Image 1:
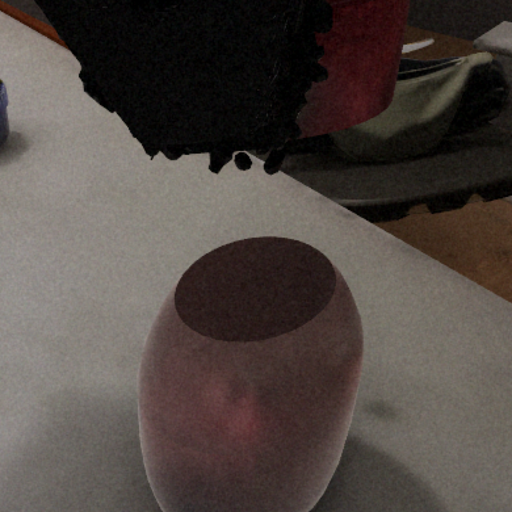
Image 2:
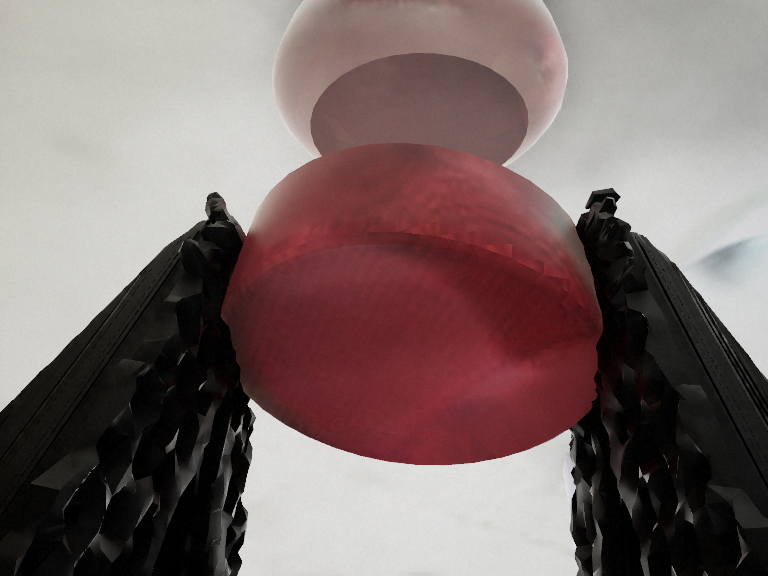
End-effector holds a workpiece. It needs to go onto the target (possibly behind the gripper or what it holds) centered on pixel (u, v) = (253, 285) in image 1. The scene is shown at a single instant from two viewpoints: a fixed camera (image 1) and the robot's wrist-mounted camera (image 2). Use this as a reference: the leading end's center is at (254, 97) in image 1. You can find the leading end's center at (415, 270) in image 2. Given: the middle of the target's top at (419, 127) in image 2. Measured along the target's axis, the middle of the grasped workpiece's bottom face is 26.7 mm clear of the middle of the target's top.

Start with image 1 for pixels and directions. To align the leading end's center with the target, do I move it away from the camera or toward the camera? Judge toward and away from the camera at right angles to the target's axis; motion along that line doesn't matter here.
toward
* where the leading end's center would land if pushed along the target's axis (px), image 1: (250, 282)
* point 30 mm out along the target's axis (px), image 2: (421, 288)
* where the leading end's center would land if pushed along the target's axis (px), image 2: (415, 131)
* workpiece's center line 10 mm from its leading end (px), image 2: (408, 340)
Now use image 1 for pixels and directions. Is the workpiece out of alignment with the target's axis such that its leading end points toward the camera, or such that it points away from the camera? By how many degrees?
toward, 3°
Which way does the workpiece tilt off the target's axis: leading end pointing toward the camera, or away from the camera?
toward
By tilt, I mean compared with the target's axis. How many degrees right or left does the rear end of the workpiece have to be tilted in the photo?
3° left.
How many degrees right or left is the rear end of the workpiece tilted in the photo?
3° right.
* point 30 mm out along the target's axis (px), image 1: (257, 73)
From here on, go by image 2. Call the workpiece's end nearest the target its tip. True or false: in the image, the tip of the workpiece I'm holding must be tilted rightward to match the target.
False
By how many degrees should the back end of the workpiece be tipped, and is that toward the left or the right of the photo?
4°, toward the right.
